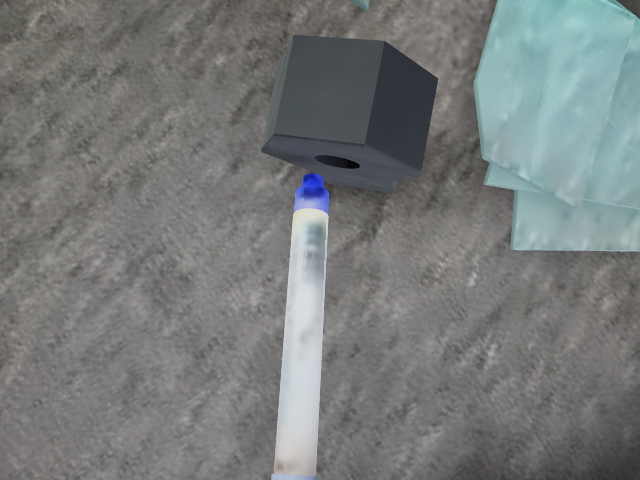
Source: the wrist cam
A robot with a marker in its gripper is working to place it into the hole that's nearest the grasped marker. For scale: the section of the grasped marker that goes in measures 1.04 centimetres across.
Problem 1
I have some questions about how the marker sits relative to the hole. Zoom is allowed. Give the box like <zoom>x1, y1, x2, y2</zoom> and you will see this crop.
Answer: <zoom>250, 130, 400, 280</zoom>
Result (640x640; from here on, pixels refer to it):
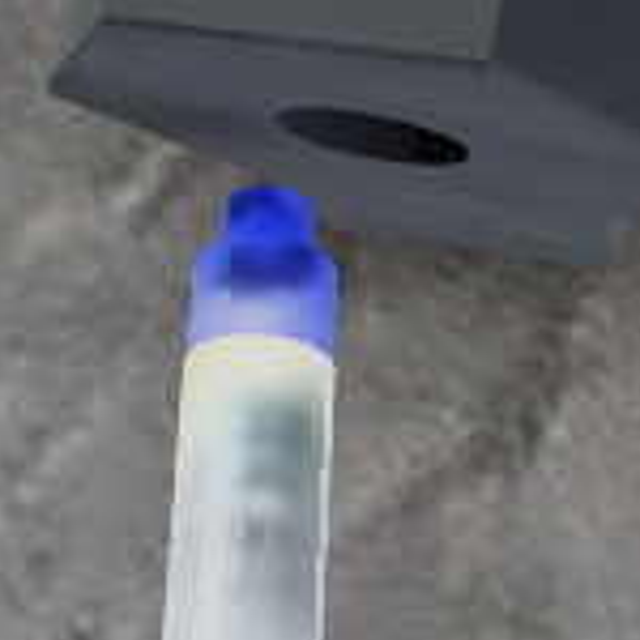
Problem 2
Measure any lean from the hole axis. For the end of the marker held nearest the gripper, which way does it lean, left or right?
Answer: right
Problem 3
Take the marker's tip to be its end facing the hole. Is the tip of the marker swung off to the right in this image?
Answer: No.
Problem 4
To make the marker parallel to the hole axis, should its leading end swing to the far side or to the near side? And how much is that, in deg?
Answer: 18.6° to the near side
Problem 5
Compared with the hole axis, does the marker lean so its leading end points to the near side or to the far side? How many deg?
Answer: 18.6° to the far side
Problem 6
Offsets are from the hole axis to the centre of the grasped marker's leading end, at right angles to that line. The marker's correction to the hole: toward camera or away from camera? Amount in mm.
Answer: Toward camera, 3 mm.
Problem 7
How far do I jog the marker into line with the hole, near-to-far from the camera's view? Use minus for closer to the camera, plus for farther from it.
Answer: -3 mm
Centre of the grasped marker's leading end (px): [269, 206]
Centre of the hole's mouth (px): [371, 137]
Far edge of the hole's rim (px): [366, 157]
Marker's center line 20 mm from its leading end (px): [253, 453]
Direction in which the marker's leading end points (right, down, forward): [0.05, -0.92, 0.38]
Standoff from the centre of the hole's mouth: 6 mm
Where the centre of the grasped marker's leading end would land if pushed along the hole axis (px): [284, 128]
